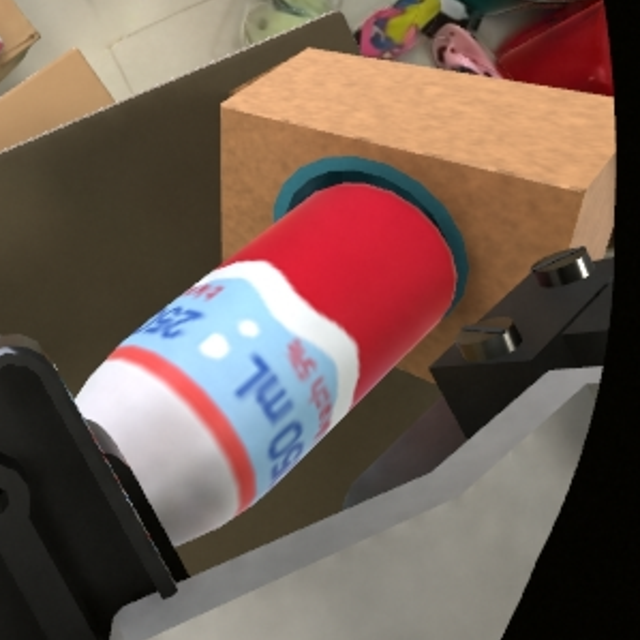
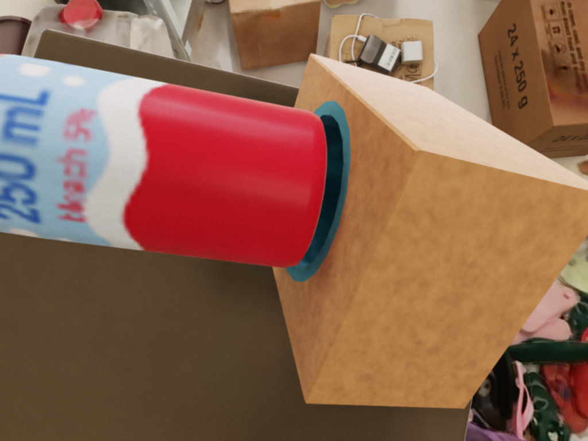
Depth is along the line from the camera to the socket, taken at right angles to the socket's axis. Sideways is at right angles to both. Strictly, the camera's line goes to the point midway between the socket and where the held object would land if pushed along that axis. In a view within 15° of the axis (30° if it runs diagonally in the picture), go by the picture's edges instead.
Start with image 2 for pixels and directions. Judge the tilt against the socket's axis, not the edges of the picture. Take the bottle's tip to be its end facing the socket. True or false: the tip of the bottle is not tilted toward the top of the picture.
False
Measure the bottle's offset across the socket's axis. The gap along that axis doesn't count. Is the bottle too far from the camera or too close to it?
Too close to the camera, by 6.1 mm.
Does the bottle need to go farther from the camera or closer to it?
Farther from the camera, by 6.1 mm.
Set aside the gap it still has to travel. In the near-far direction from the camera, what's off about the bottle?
It's too near the camera.
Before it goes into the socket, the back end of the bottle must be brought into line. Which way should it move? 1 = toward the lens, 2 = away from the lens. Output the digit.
1
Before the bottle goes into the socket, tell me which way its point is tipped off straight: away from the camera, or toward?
Toward
